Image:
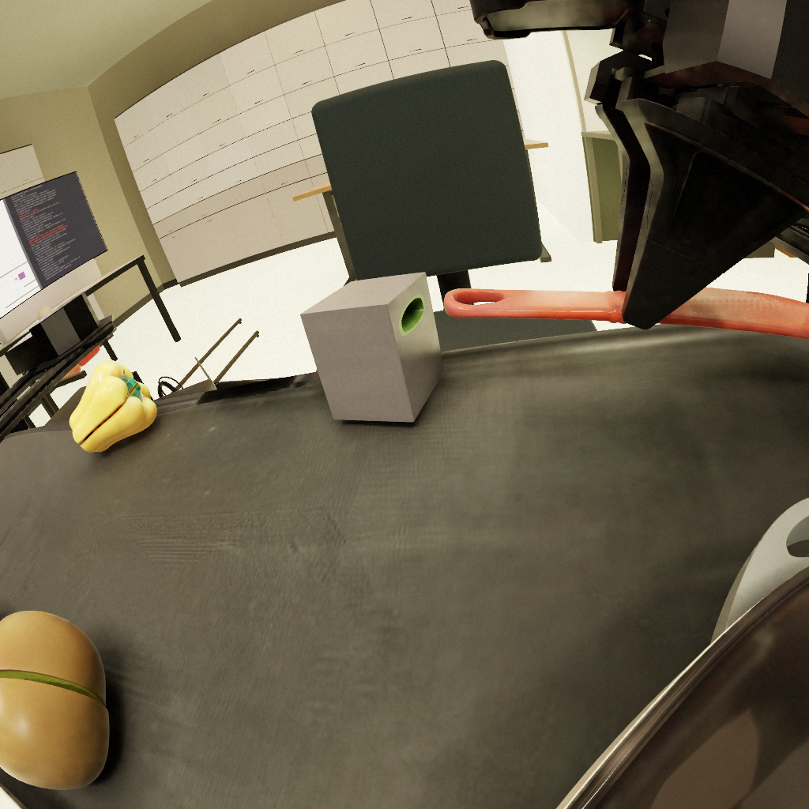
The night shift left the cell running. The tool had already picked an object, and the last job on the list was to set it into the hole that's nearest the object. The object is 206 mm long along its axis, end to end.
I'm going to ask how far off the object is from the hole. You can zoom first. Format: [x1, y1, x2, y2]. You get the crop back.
[280, 120, 600, 440]
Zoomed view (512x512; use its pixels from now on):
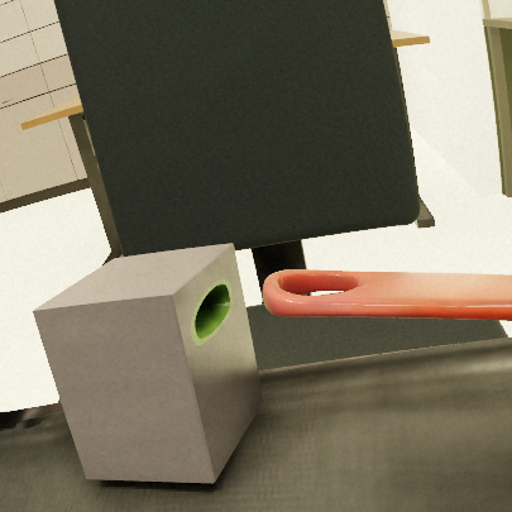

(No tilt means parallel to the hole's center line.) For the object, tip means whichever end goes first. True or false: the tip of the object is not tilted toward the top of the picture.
False

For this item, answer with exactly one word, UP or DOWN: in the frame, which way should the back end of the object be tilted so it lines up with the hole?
UP
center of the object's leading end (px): (263, 292)
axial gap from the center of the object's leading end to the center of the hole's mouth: 15 mm

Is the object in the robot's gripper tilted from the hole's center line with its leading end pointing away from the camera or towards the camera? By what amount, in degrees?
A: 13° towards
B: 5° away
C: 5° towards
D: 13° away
C

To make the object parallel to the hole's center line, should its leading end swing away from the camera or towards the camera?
away

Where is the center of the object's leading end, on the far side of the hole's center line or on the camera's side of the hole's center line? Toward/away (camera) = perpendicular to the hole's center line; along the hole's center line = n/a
camera's side

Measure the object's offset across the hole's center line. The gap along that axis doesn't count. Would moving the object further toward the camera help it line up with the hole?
No
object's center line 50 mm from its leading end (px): (467, 291)
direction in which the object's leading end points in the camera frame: [-0.95, -0.03, 0.31]
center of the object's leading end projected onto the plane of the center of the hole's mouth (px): (209, 296)
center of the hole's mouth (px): (213, 309)
